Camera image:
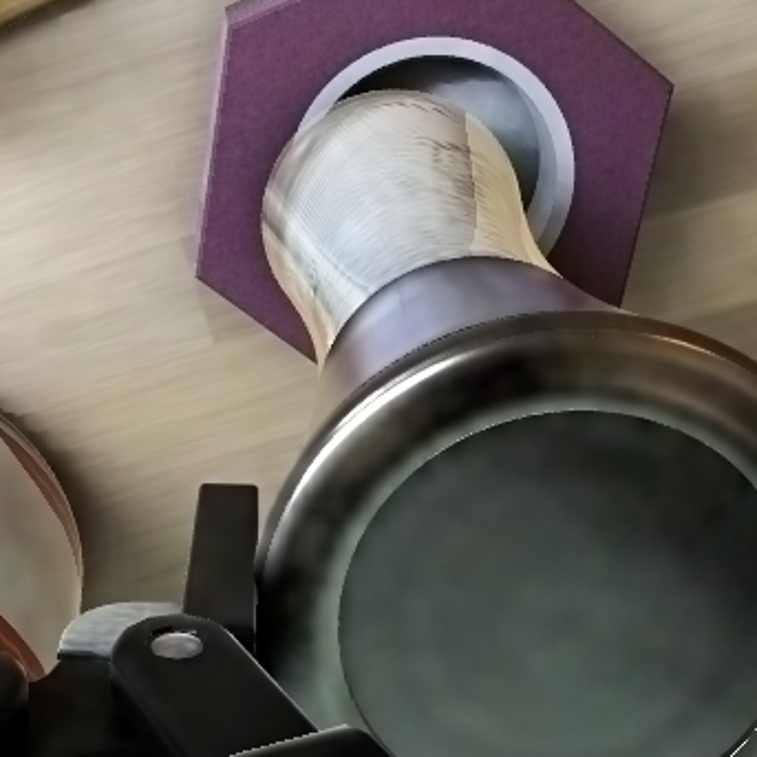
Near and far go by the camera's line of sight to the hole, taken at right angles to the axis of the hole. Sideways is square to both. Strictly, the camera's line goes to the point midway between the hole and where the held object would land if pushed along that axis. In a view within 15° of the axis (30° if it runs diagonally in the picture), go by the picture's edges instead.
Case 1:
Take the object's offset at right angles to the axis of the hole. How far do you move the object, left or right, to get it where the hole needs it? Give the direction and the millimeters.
12.5 mm right

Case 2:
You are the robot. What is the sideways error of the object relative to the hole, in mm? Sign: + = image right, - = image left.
-12.5 mm

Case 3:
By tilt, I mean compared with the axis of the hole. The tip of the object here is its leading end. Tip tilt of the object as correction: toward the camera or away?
As correction, the tip should be tilted 4° toward the camera.

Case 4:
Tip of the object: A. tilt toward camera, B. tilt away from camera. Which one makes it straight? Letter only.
A
